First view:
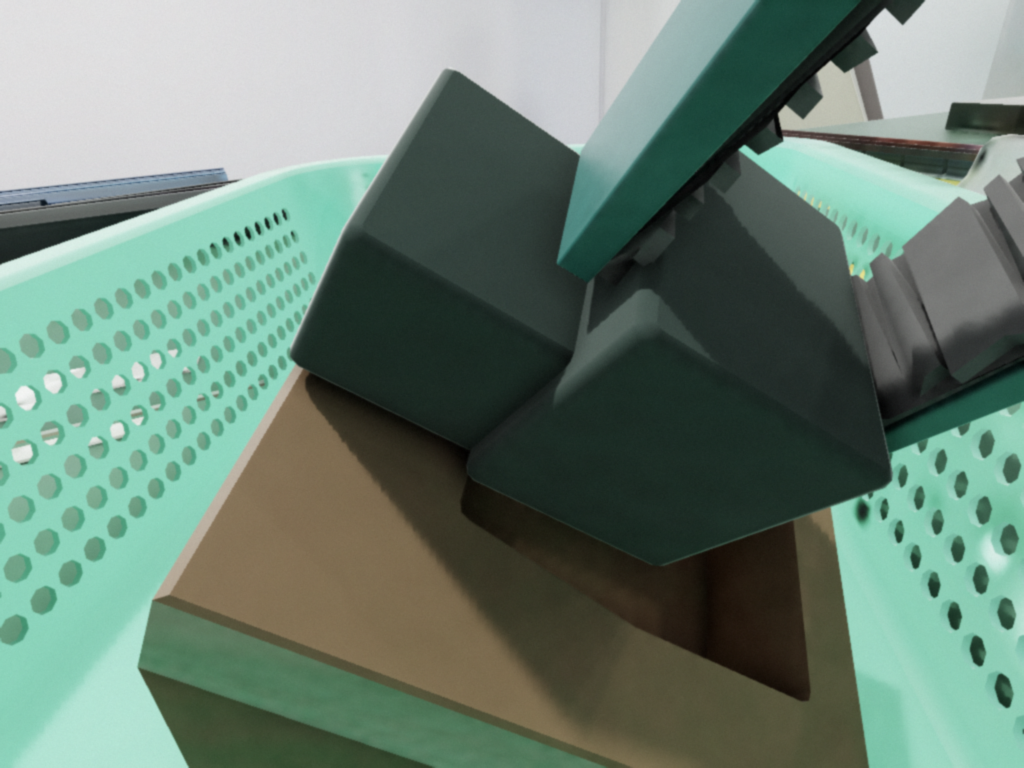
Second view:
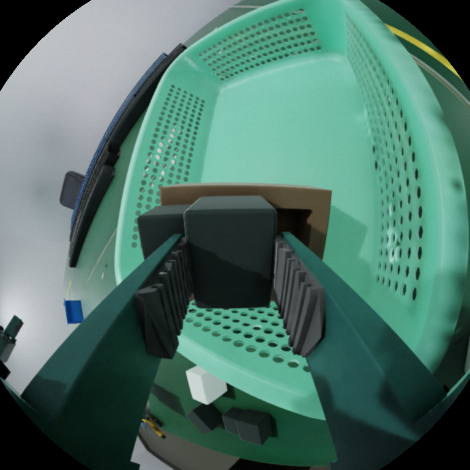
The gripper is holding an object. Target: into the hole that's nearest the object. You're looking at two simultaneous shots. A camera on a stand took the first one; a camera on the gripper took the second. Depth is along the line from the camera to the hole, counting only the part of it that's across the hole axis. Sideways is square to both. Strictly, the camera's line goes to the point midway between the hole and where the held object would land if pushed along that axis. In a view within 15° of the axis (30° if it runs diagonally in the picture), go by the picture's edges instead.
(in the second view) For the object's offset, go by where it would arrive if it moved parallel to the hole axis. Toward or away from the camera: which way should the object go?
Away from the camera

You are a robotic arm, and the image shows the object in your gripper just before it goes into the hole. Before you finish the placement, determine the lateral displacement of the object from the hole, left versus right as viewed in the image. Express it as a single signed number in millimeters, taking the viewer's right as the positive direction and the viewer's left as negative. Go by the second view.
-30.2 mm

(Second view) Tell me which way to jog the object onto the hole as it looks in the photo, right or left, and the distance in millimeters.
Right, 30.2 millimeters

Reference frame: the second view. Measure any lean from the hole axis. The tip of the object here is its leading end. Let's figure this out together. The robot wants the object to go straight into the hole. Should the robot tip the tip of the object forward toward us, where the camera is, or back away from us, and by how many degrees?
Back away from us, 2 degrees.
